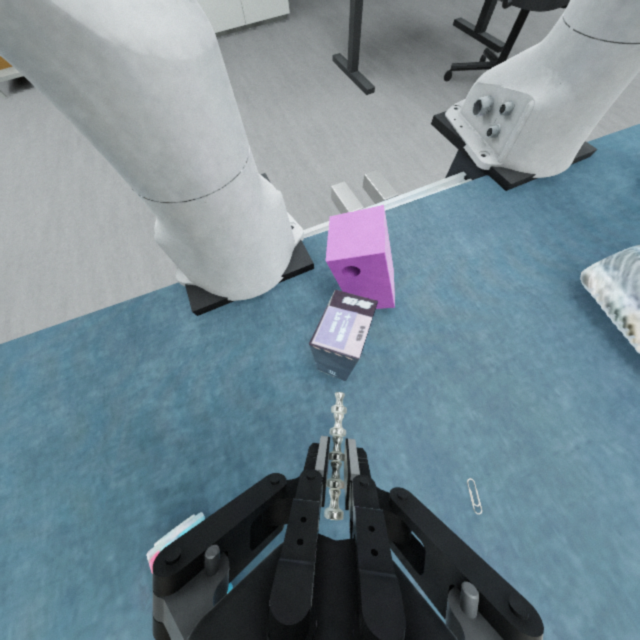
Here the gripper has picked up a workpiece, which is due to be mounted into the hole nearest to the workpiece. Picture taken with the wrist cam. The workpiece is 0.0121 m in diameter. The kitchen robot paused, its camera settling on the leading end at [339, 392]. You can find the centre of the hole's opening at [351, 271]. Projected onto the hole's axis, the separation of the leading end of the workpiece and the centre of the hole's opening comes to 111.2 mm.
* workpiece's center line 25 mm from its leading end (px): [338, 426]
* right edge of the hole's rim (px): [360, 271]
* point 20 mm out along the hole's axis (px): [350, 289]
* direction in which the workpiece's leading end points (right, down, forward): [0.09, -0.85, 0.52]
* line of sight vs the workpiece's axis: 75°
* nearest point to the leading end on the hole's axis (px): [346, 392]
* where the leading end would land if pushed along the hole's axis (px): [345, 274]
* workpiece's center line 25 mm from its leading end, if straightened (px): [338, 426]
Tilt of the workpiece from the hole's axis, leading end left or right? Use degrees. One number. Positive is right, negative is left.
0
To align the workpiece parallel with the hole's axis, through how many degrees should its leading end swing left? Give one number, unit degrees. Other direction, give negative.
0
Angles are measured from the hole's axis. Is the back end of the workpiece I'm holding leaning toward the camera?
Yes.
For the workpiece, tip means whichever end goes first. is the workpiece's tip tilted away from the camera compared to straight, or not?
yes
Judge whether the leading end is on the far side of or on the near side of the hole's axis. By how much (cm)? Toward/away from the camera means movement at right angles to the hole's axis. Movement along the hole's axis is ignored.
0.53 cm to the far side
